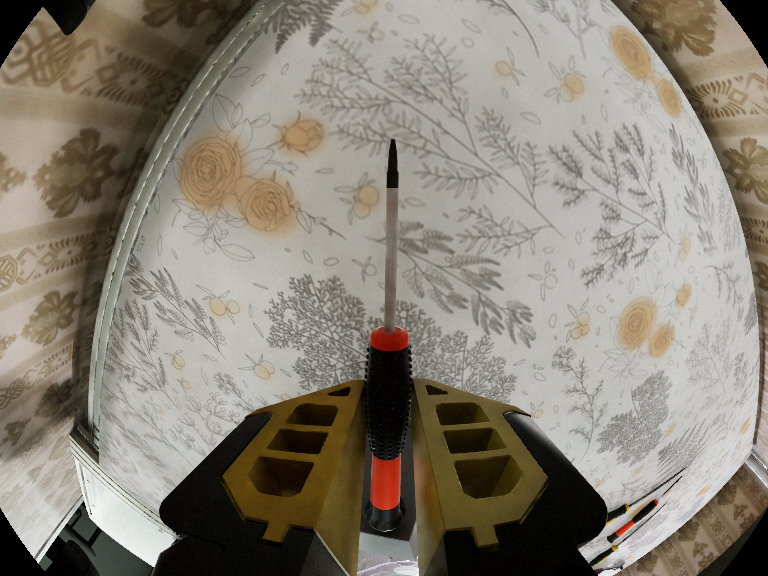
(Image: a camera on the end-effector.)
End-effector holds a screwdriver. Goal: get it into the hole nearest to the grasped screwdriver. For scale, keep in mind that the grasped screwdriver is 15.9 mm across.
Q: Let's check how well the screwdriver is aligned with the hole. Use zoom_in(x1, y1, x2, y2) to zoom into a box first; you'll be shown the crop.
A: zoom_in(310, 420, 450, 560)
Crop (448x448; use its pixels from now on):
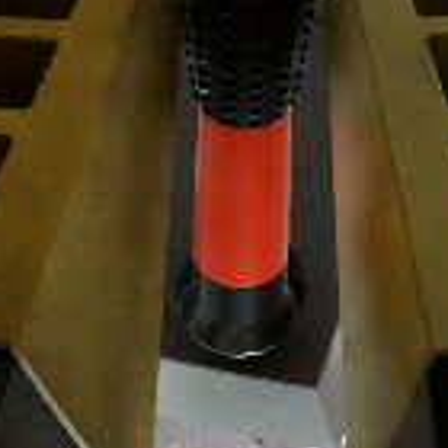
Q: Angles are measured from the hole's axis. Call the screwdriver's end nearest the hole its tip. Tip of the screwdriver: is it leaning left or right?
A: Left.
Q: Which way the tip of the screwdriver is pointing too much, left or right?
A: It points too much to the left.
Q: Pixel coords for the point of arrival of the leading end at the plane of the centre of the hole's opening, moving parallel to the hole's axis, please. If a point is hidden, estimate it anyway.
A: (241, 321)
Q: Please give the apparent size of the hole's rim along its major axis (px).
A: 133 px
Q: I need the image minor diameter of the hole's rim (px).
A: 103 px
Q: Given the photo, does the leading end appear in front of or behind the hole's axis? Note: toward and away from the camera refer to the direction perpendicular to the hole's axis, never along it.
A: In front
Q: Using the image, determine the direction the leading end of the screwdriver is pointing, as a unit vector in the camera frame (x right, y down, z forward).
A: [-0.01, 0.96, 0.28]
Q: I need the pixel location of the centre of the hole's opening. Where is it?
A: (240, 286)
